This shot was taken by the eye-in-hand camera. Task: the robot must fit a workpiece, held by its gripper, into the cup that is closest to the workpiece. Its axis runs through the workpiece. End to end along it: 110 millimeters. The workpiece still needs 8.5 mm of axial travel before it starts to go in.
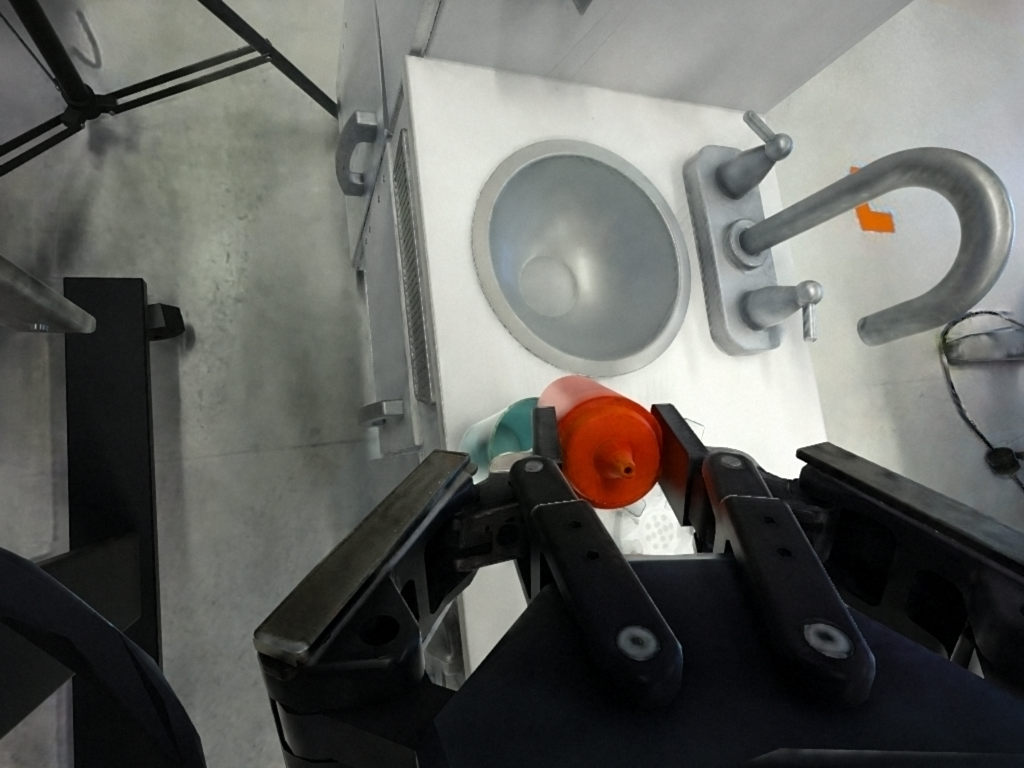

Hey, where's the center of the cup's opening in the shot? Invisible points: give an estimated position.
[539, 447]
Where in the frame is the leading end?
[573, 412]
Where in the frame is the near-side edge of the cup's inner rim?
[493, 456]
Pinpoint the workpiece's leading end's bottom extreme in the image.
[579, 447]
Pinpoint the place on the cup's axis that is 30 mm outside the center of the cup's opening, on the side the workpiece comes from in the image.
[569, 444]
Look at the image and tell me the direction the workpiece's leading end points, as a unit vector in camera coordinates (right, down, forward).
[-0.01, -0.10, 1.00]
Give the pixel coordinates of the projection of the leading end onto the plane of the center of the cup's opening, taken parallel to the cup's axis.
[564, 413]
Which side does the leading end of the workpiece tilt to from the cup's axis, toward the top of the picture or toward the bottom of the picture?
Up
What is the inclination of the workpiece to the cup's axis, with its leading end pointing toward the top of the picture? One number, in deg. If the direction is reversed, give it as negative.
11.2
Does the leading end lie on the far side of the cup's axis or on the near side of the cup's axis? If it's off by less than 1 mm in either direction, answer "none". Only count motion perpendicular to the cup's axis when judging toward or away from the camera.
Far side
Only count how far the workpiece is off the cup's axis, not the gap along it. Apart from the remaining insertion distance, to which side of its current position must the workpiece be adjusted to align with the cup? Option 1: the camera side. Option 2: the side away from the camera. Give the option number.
1
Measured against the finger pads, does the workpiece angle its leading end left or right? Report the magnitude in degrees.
Left, 0.9 deg
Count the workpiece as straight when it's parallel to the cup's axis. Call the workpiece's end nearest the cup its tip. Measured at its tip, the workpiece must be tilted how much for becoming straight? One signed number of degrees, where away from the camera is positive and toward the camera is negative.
-23.4°
